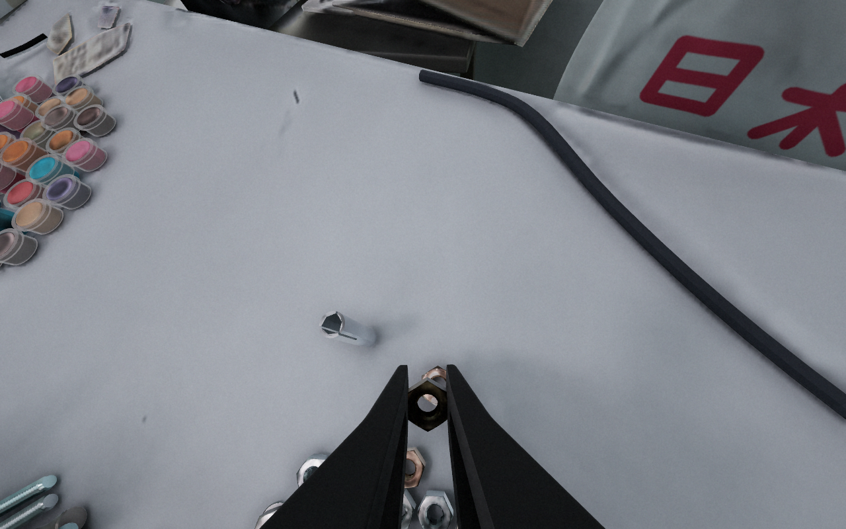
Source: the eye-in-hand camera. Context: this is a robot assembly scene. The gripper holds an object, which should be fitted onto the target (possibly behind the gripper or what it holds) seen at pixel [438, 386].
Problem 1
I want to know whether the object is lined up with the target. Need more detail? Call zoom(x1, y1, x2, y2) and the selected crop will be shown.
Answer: zoom(350, 320, 470, 440)
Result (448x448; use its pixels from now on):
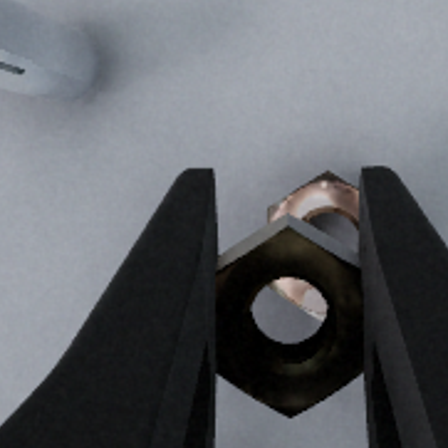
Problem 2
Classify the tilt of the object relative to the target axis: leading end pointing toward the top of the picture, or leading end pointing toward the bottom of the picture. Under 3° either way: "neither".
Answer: Up
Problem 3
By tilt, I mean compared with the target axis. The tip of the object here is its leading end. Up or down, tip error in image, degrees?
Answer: Up 11°
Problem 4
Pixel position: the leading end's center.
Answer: (289, 300)
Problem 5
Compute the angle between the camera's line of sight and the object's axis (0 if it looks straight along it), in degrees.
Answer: 16
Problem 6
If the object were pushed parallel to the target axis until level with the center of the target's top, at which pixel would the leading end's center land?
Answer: (311, 278)
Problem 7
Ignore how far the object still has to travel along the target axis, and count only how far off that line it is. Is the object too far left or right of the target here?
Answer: left
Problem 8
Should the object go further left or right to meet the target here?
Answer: right
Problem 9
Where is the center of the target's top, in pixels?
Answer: (329, 247)
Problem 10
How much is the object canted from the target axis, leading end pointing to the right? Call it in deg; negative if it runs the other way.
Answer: -6
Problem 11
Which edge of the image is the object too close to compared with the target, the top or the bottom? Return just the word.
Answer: bottom
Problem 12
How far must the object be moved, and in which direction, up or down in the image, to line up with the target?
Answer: 3.6 mm up
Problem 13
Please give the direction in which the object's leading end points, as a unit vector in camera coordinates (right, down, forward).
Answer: [0.01, 0.17, 0.99]
